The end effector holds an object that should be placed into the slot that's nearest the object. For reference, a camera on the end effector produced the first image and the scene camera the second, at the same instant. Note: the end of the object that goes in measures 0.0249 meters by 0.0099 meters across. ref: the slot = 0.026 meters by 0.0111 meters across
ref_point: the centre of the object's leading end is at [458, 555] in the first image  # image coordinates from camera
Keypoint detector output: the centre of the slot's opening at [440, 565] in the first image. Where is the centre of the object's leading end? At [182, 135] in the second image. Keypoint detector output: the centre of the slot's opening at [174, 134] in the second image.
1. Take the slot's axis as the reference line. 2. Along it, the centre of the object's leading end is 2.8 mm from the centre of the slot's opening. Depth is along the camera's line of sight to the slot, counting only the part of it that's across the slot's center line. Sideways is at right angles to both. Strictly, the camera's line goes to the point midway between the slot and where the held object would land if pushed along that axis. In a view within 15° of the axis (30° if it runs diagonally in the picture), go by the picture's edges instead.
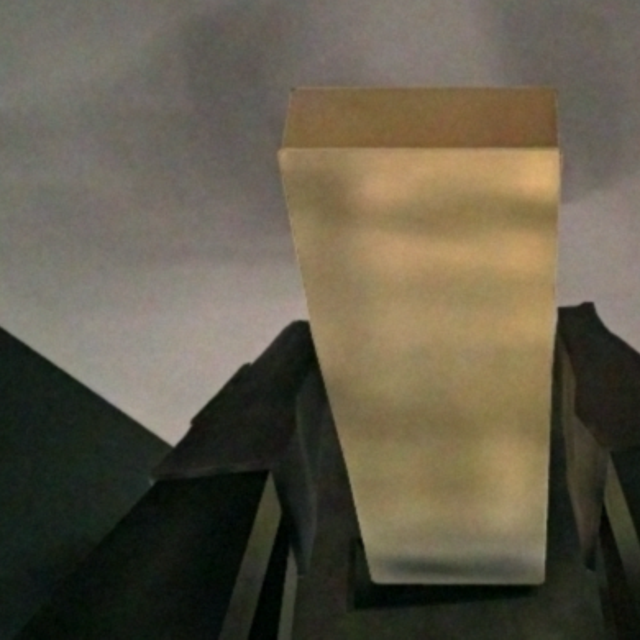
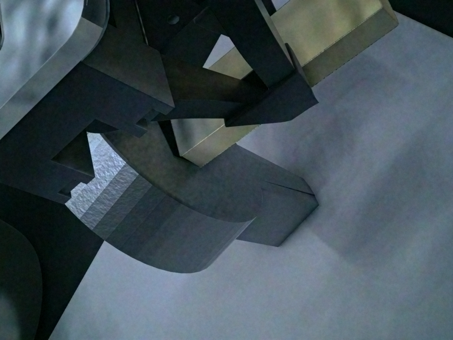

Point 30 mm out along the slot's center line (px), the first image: [391, 469]
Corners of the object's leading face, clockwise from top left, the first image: [377, 525], [542, 525], [544, 585], [372, 585]
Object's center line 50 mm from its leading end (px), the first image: [439, 319]
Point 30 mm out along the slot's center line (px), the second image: [229, 68]
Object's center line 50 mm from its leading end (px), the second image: [301, 44]
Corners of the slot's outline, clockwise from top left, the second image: [149, 105], [174, 115], [199, 165], [173, 155]
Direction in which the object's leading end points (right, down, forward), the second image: [-0.75, 0.54, 0.38]
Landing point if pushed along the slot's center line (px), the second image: [177, 141]
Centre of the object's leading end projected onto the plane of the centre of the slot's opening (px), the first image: [462, 562]
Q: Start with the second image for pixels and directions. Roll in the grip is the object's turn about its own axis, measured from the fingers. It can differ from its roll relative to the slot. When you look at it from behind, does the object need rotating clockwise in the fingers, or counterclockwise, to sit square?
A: counterclockwise
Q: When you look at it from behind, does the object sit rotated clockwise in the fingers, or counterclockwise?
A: clockwise
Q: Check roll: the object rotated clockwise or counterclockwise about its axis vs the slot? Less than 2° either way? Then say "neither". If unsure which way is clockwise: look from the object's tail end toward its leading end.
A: neither
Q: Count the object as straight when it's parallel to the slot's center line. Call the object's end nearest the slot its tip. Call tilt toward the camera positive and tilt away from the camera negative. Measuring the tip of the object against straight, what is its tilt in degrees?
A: -2°
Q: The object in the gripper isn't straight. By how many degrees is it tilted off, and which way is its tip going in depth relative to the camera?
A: 2°, tip away from the camera
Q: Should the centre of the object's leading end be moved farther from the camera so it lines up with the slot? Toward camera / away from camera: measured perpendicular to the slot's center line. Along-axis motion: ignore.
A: Yes
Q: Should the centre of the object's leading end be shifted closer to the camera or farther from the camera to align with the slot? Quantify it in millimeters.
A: Farther, 2 mm
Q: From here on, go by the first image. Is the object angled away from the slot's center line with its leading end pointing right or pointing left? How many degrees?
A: Left, 11°
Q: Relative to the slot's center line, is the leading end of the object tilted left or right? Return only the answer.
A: Left
